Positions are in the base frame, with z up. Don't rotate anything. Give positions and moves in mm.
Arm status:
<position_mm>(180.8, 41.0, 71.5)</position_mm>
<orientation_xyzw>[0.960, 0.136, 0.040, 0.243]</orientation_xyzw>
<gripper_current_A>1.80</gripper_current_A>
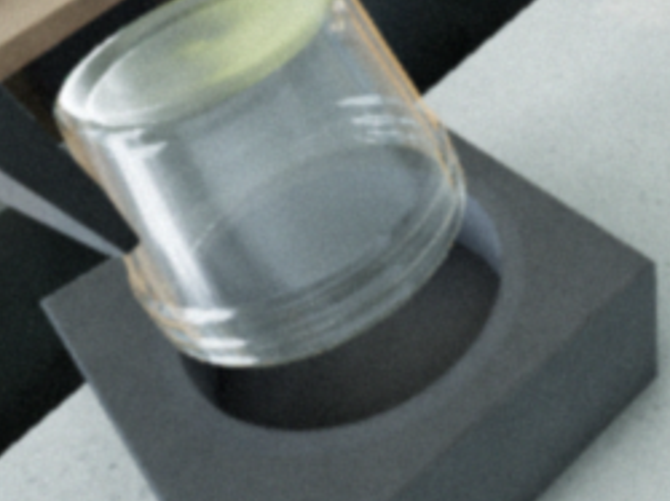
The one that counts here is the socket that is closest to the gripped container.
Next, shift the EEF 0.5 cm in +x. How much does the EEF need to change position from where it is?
(5.0, 0.0, 0.0)
